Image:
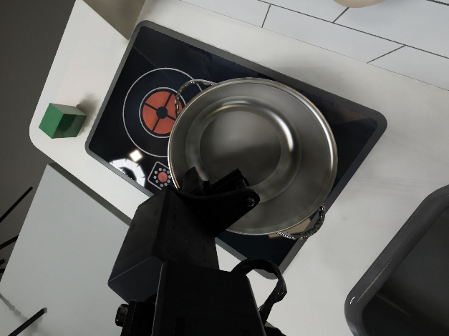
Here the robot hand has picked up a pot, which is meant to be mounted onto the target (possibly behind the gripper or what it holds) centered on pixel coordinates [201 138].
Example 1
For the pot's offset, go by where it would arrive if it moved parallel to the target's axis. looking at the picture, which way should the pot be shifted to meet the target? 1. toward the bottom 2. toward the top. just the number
2
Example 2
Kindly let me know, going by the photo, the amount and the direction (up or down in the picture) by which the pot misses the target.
Down, 10.7 mm
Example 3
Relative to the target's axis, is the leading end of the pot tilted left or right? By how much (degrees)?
right, 0.1°
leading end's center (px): [237, 149]
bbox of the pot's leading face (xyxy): [193, 104, 288, 194]
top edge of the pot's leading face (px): [237, 103]
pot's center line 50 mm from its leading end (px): [241, 155]
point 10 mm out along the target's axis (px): [199, 138]
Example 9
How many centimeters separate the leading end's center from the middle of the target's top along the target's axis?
Unclear from nearly end-on: about 0.00 to 1.60 cm. A look from the side would help.
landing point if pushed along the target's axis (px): [237, 148]
